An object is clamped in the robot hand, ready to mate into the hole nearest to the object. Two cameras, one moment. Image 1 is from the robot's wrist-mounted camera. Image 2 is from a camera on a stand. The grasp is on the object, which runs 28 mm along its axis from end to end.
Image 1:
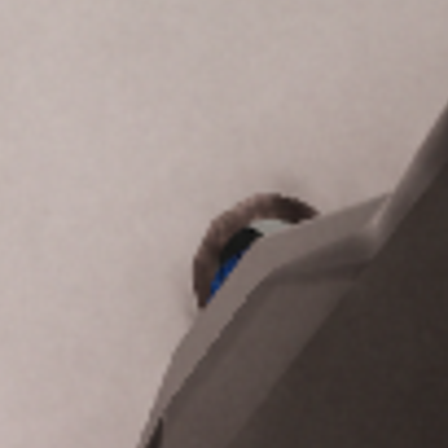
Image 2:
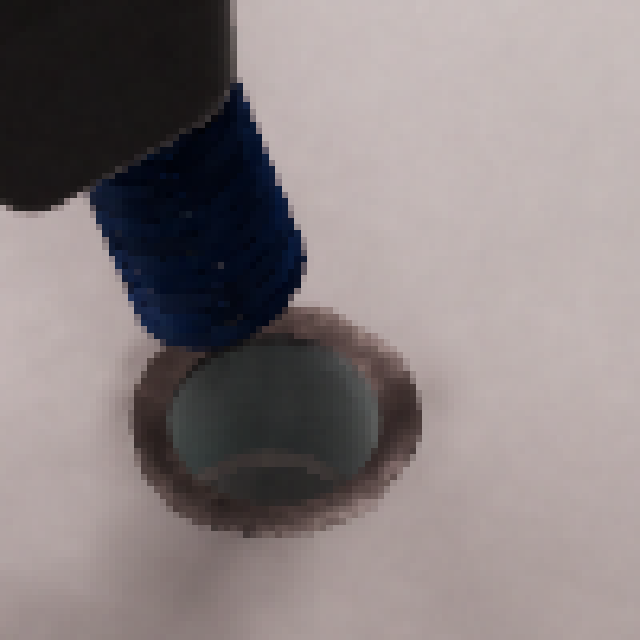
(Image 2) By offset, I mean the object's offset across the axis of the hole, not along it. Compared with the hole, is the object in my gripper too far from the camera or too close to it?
It's too far from the camera.
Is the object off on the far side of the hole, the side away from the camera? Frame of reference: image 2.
Yes
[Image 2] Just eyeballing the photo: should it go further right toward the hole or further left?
It should go further right.
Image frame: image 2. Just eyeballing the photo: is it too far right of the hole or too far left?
It's too far left.
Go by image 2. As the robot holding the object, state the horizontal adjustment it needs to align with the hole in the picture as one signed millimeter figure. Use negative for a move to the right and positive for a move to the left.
-2.5 mm
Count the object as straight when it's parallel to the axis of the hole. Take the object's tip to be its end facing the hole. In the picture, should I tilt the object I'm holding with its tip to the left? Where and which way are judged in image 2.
Yes
